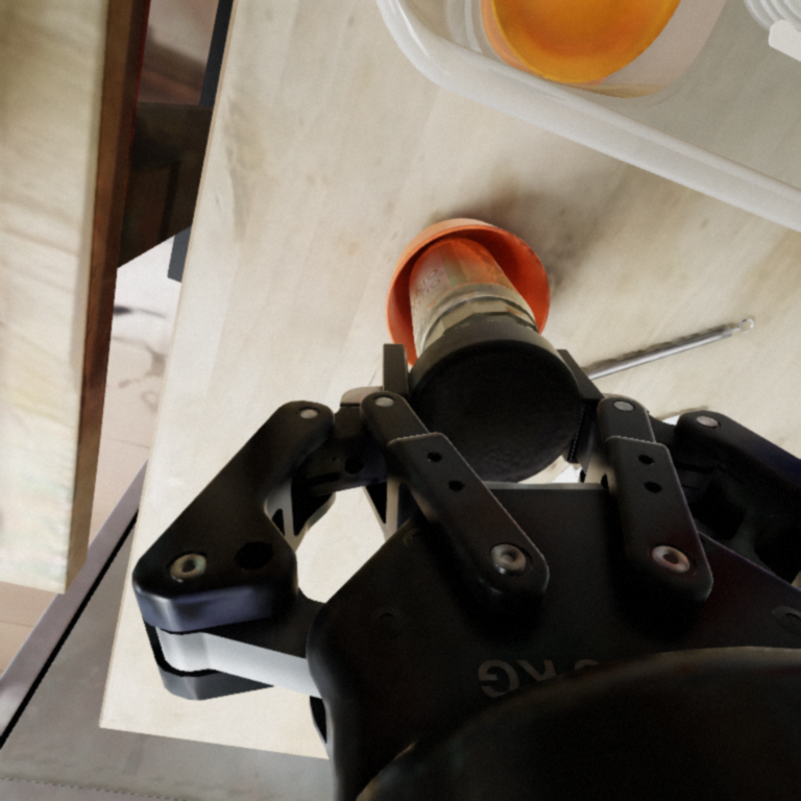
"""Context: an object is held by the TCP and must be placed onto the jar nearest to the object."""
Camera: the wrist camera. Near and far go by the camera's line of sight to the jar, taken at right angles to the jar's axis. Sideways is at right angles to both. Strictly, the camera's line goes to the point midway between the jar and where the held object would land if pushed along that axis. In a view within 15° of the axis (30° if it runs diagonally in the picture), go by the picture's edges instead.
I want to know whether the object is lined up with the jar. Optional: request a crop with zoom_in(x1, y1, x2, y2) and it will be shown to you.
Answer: zoom_in(340, 200, 610, 470)
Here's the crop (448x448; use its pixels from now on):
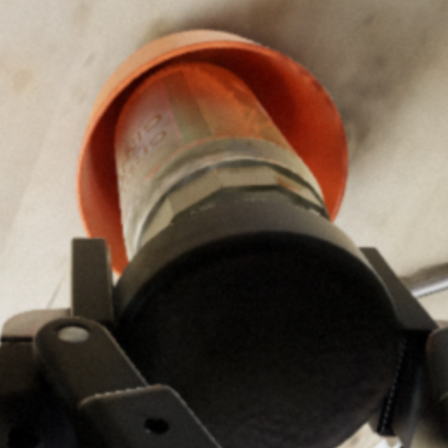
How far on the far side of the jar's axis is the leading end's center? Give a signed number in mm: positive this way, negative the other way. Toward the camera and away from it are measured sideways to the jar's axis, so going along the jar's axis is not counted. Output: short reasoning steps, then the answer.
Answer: Leading end at (239, 324), jar at (244, 278)
Gap along the axis ≈ 26.9 mm
Pushed straight on, it lands at (215, 261)
Its miss has a component of 27.3 px closer to the camera
Scale that way ≈ 4.18 px/mm
Offset = 27.3 / 4.18 = 6.5 mm
So: -6.5
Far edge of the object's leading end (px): (280, 422)
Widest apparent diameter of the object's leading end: 273 px
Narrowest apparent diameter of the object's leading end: 229 px
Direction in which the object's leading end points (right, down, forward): [-0.03, -0.50, 0.86]
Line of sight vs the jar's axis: 29°
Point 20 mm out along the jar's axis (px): (265, 324)
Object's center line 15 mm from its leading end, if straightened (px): (256, 368)
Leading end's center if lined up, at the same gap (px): (273, 343)
